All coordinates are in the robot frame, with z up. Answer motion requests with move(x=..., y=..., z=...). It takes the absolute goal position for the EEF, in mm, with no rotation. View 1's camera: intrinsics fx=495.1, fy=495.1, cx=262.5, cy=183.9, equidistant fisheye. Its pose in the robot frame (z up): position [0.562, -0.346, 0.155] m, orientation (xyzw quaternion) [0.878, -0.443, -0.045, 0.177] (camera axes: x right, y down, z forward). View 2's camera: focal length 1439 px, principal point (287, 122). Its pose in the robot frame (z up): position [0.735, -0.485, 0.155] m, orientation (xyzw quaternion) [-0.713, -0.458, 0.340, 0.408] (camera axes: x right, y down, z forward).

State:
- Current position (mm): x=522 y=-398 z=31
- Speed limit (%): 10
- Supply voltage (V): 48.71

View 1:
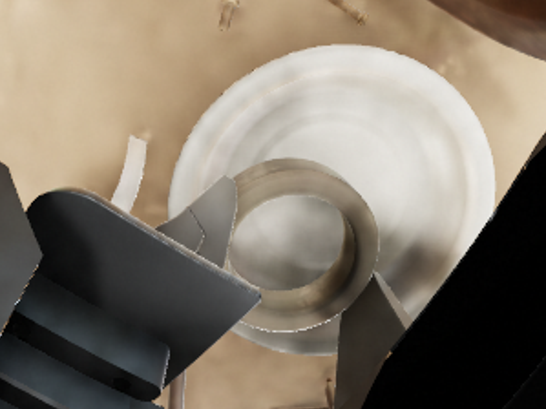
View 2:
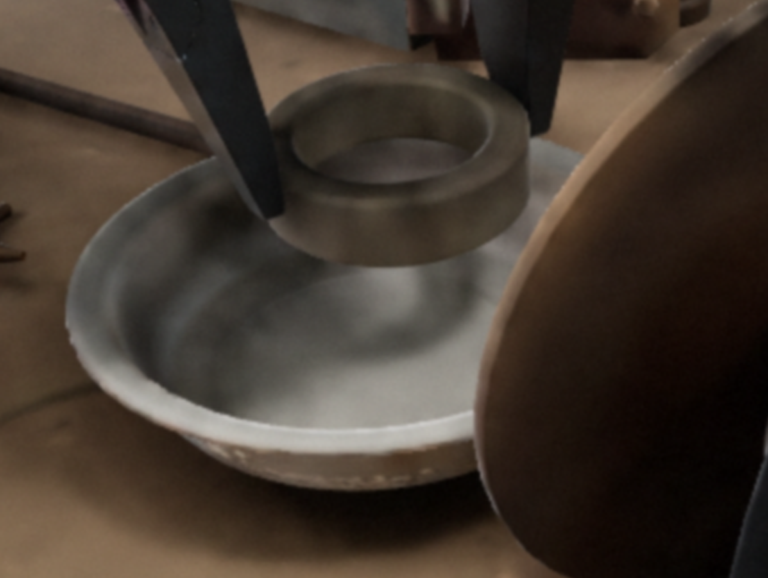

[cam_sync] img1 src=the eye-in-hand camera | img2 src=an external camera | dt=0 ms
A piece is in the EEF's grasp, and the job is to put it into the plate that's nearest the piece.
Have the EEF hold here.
move(x=522, y=-398, z=31)
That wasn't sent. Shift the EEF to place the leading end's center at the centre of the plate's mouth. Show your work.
Now at x=522 y=-398 z=31
Move by x=13 y=-12 z=-3
x: 522 + 13 = 535
y: -398 - 12 = -410
z: 31 - 3 = 28
Answer: move(x=535, y=-410, z=28)
